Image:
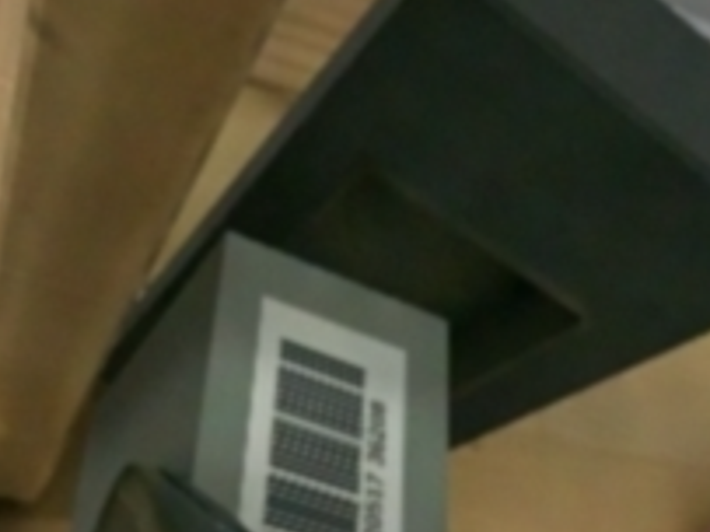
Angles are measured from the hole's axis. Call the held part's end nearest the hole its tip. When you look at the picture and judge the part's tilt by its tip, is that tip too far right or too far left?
The tip is too far left.
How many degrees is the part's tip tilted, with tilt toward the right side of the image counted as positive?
-16°
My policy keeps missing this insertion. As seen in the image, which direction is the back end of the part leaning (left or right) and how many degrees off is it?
Right, 16 degrees
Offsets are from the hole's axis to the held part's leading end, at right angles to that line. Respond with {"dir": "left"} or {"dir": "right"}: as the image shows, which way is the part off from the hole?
{"dir": "left"}
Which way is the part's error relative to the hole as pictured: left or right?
Left
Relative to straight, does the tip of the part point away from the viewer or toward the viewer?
away
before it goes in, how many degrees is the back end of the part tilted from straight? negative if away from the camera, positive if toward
+7°
